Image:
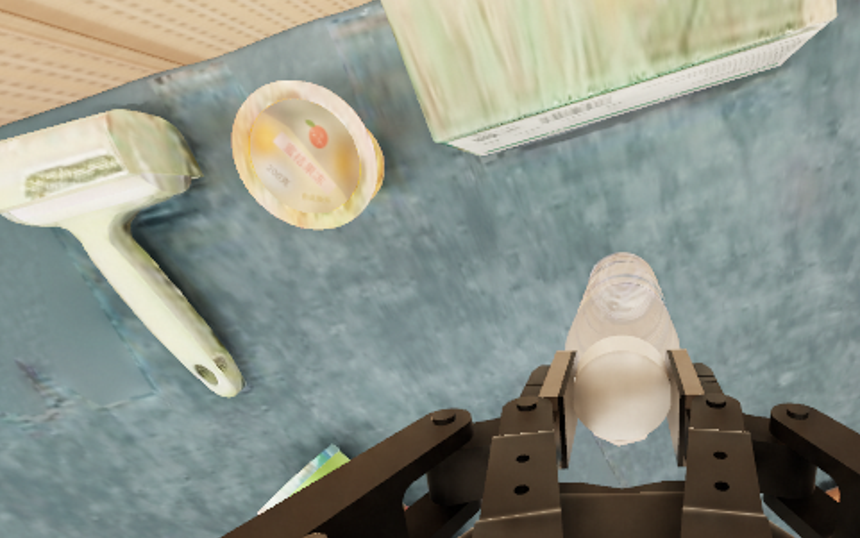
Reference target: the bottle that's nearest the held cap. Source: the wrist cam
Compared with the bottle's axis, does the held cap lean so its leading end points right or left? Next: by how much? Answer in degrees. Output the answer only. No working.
0°
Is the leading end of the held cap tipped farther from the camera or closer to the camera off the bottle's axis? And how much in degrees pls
3° closer
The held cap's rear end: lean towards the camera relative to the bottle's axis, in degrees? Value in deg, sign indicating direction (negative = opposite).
-3
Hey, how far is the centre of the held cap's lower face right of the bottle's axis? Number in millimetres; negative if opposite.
-0.2
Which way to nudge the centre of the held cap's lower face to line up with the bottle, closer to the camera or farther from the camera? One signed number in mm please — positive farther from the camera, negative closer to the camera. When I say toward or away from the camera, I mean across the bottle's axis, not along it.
13.8
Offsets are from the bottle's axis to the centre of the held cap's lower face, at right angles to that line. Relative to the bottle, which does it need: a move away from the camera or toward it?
away
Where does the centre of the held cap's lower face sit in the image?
(621, 378)
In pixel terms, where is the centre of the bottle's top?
(622, 413)
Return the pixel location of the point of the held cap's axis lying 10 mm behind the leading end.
(621, 392)
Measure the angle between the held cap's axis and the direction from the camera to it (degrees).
25
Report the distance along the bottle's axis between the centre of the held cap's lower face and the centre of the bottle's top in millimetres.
2.4 mm
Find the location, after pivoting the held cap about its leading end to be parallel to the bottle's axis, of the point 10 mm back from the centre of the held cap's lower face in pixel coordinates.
(621, 390)
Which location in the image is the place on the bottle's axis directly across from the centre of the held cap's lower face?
(622, 416)
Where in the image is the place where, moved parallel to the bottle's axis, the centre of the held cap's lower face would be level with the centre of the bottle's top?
(621, 375)
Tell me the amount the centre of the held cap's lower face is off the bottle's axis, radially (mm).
13.8
